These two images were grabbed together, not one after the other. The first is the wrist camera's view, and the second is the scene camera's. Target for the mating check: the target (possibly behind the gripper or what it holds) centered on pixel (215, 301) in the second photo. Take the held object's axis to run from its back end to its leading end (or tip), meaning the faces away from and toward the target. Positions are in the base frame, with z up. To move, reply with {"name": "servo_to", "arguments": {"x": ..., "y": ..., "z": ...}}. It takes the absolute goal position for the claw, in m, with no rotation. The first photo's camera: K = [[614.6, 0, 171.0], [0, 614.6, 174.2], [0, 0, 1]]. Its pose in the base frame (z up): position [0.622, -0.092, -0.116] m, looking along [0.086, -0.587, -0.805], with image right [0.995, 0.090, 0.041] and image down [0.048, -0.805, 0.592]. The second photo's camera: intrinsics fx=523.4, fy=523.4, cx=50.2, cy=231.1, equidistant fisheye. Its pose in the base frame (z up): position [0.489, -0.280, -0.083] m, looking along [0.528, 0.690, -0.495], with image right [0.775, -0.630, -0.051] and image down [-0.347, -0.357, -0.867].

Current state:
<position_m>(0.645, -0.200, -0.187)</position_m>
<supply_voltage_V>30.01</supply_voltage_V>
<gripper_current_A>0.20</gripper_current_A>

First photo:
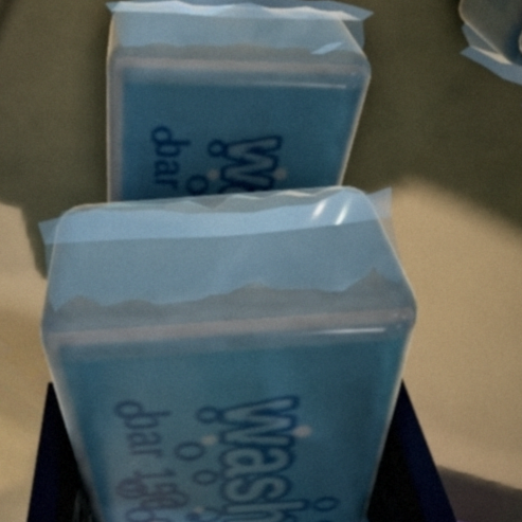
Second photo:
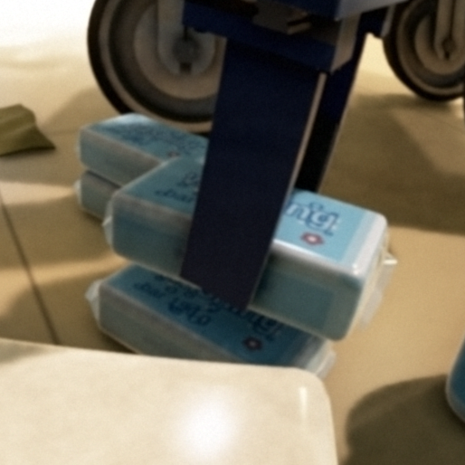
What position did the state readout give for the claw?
(0.645, -0.200, -0.187)

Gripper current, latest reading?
0.20 A
